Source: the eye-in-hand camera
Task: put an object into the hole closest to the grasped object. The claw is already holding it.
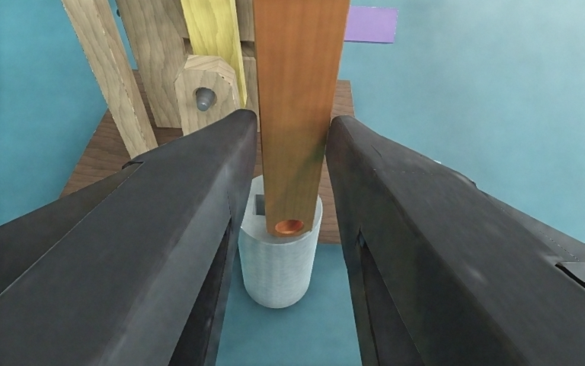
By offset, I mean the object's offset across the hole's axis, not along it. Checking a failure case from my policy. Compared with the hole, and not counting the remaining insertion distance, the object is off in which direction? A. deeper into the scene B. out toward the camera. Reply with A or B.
B

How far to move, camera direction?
9.2 mm away from the camera.

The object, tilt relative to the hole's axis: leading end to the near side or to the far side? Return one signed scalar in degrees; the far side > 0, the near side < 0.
+5

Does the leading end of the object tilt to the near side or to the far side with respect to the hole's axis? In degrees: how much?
5° to the far side

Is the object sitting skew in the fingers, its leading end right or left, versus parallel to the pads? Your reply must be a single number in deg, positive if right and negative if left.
+1

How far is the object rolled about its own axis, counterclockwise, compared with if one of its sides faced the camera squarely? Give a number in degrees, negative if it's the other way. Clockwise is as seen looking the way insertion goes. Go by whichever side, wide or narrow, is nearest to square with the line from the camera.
+7

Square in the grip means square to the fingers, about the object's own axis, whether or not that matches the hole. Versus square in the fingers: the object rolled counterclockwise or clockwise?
counterclockwise

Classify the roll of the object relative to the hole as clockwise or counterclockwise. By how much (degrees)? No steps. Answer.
7° counterclockwise

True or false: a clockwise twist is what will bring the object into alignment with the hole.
True
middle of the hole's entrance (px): (278, 205)
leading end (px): (288, 228)
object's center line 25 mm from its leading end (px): (290, 184)
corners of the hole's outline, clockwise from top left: (254, 194), (303, 196), (302, 217), (252, 214)
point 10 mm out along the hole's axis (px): (278, 186)
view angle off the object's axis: 27°
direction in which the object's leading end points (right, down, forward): [-0.03, 0.57, 0.82]
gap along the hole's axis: 0.5 mm
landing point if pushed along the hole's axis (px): (288, 229)
